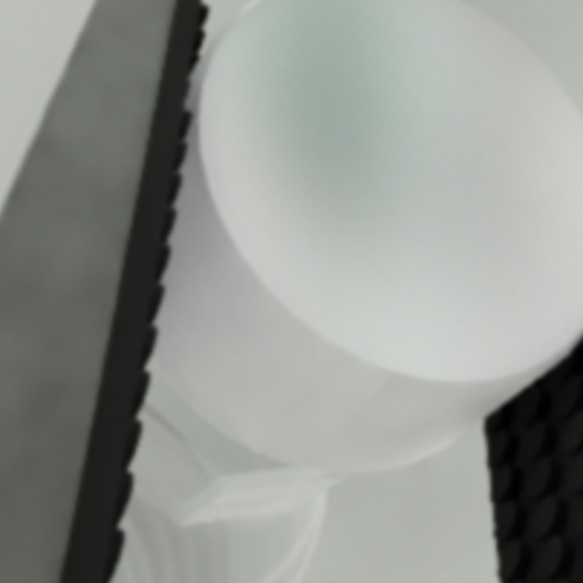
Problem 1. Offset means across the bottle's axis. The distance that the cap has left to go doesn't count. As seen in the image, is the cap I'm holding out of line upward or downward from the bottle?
upward

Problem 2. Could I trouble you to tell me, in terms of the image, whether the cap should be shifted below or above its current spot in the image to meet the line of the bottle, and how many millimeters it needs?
Below, 1.3 mm

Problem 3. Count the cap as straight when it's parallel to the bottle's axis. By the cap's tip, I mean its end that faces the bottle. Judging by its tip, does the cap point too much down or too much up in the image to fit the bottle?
down

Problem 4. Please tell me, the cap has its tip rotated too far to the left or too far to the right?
Too far to the left.

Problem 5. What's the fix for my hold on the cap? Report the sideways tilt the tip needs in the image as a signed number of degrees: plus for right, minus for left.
5°

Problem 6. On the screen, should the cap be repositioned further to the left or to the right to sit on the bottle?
It should be repositioned further to the left.
